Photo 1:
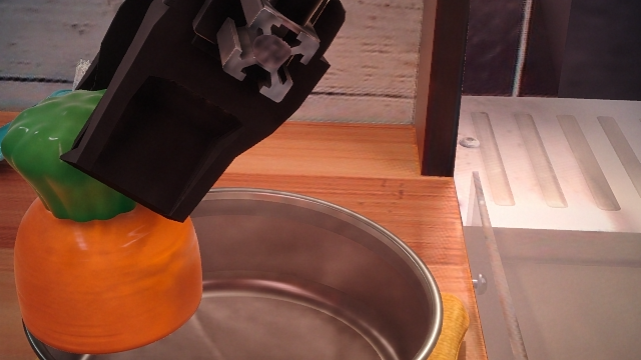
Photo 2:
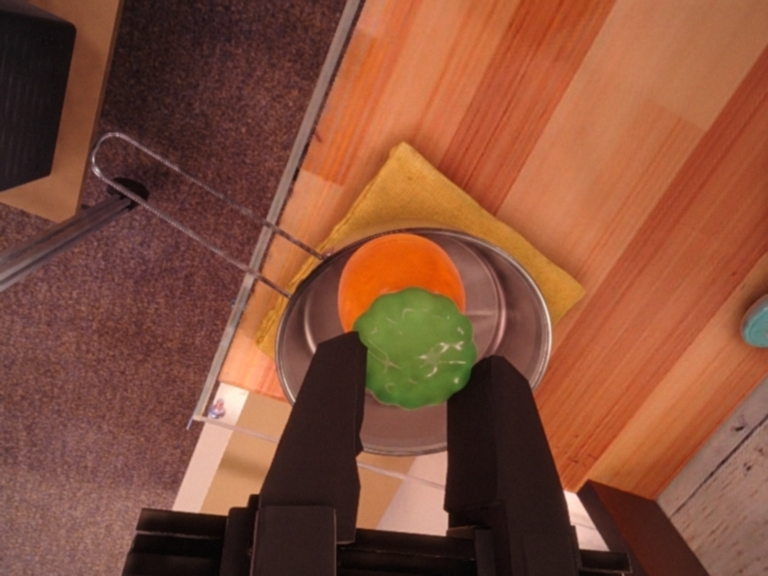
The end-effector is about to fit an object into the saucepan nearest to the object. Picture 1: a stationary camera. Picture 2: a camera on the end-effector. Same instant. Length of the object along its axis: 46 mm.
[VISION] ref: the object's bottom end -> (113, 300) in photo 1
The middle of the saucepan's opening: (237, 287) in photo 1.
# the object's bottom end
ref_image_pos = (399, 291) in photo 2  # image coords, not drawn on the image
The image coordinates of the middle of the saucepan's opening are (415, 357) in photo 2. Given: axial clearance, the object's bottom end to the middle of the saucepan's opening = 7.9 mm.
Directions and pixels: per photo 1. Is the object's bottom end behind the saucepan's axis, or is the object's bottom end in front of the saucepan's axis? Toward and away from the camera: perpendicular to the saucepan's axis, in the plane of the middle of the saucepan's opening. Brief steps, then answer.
Photo 1: leading end at (113, 300), saucepan at (237, 287)
Photo 2: leading end at (399, 291), saucepan at (415, 357)
Let g be the gap along the axis, d the offset away from photo 1's camera, and s the offset to the right in photo 1
s ≈ -27.1 mm
In photo 1 it looks -2.1 mm out along the axis: 0.84 g + 0.55 d + 0.04 s = -2.1
In photo 2 it looks 0.0 mm across the axis (right is positive): 0.89 d - 0.46 s = 0.0
Solving: g = 8.0 mm, d = -14.0 mm
Final answer: in front

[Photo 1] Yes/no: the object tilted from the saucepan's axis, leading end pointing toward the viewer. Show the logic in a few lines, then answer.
Leading end at (113, 300)
30 mm back along its center line: (97, 175)
If it were straight, that would be at (103, 173)
The difference has a component of 2.1 px toward the viewer
At about 2.29 px/mm, that's 2.1 / 2.29 = 0.9 mm
Its back end leans asin(0.9 / 30) = 2° that way, so its leading end points away from the viewer
Final answer: no

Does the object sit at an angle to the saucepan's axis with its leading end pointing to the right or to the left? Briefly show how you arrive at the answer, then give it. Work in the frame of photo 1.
Leading end at (113, 300)
30 mm back along its center line: (97, 175)
If it were straight, that would be at (103, 173)
The difference has a component of 5.9 px to the left
At about 5.19 px/mm, that's 5.9 / 5.19 = 1.1 mm
Its back end leans asin(1.1 / 30) = 2° that way, so its leading end points to the right
Final answer: right

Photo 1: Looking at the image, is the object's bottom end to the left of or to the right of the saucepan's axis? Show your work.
Leading end at (113, 300), saucepan at (237, 287)
Gap along the axis ≈ 7.9 mm
Pushed straight in, it lands at (116, 330)
Its miss has a component of 122.8 px to the left
Scale that way ≈ 4.54 px/mm
Offset = 122.8 / 4.54 = 27.0 mm
Final answer: left

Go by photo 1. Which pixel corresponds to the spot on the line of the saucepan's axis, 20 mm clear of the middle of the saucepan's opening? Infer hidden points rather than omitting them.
(236, 211)

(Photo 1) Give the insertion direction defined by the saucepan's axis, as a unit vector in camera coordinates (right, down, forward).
[-0.03, 0.89, 0.46]

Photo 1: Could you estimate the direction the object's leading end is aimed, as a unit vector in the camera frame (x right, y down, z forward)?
[0.00, 0.87, 0.49]

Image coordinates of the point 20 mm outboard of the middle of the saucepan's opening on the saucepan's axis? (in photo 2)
(423, 392)

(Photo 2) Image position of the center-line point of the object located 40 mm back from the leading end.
(413, 356)

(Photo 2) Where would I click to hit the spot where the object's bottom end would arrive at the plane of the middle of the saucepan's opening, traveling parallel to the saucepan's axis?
(396, 280)
